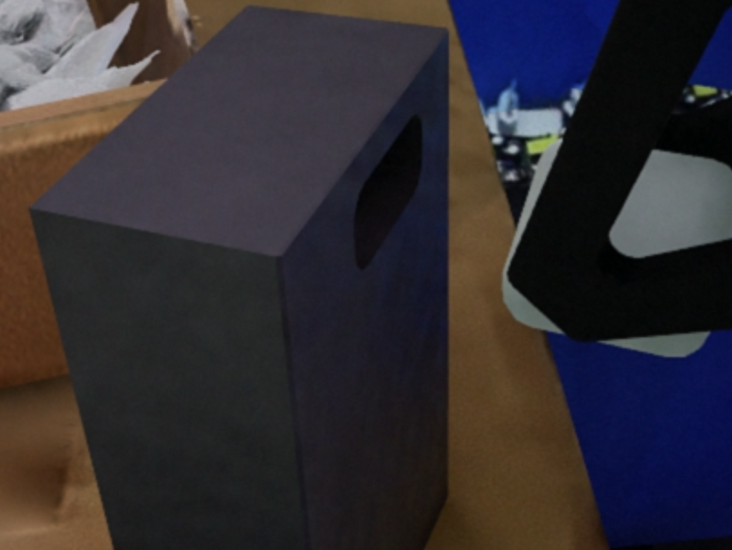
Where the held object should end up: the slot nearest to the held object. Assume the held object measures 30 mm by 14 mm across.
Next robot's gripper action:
Turn the held object 25° clockwise, as seen from its back end. Shift the held object 1.9 mm toward the top of the picture. Then slide it straight in.
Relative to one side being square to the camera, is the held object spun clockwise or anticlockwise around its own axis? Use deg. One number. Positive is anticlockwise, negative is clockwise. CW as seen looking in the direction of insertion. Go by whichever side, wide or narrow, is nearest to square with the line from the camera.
-31
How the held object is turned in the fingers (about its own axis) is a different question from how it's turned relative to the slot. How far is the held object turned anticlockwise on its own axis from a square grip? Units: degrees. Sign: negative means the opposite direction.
23
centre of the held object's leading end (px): (521, 224)
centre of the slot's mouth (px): (390, 189)
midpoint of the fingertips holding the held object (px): (567, 237)
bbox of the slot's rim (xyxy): [353, 115, 422, 267]
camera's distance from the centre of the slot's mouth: 18.8 cm
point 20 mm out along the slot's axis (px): (514, 210)
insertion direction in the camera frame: [-0.92, -0.18, 0.36]
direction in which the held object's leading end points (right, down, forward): [-0.92, -0.20, 0.34]
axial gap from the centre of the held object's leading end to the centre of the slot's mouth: 21.4 mm
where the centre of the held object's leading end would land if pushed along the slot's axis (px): (388, 201)
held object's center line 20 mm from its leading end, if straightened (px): (655, 247)
